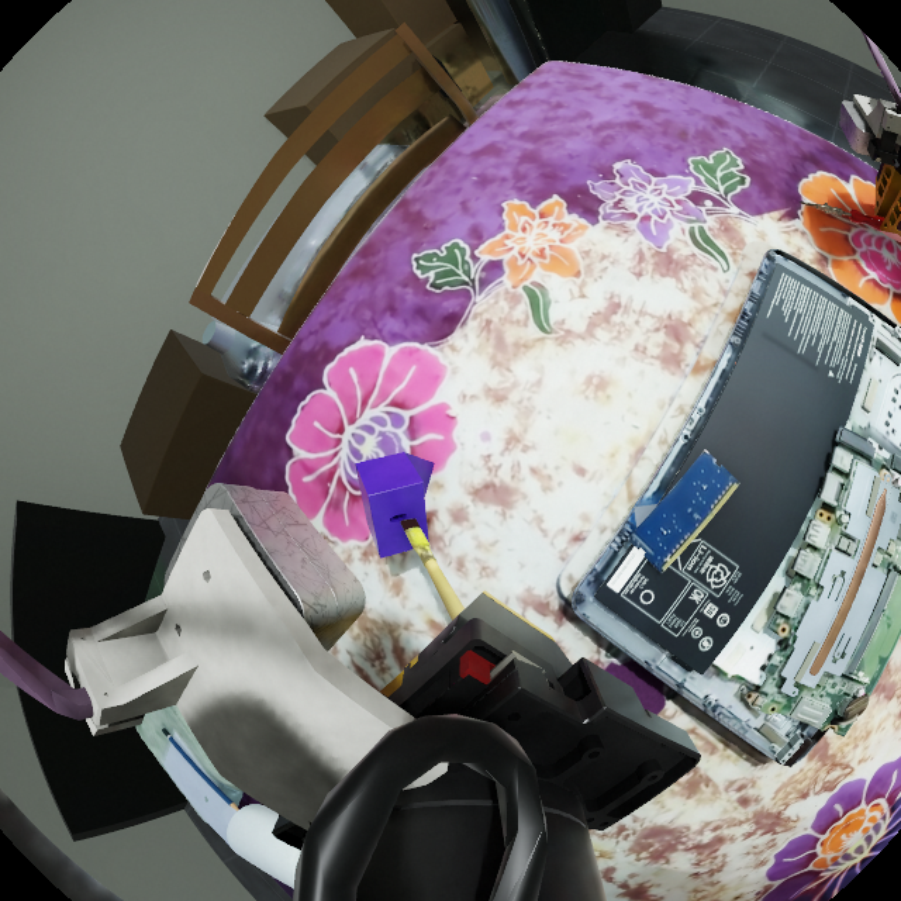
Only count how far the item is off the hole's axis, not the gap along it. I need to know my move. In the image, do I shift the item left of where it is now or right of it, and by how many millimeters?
Left of it, 4.4 mm

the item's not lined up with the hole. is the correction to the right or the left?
to the left
